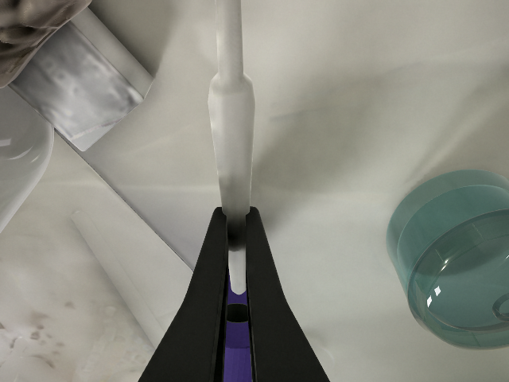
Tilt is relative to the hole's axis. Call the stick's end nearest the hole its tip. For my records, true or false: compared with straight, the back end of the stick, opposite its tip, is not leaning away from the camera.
True

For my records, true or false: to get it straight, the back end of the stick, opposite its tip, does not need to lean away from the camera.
False

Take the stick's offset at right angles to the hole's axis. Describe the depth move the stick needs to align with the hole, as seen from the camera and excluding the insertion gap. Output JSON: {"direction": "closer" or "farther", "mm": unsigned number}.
{"direction": "farther", "mm": 2}

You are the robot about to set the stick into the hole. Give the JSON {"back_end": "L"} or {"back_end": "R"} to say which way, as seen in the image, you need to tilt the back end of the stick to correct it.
{"back_end": "R"}
